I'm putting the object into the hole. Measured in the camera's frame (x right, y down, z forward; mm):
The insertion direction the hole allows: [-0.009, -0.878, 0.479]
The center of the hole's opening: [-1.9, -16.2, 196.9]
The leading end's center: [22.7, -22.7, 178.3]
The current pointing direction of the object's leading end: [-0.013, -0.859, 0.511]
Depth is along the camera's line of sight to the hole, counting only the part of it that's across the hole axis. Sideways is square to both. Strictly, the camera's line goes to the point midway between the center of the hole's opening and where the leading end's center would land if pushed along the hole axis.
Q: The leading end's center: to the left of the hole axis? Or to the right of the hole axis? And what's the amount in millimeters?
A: right, 26 mm

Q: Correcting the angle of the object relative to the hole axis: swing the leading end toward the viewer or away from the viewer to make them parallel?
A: toward

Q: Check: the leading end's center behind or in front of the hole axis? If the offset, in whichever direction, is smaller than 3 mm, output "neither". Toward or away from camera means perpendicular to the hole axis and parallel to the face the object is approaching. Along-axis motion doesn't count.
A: in front
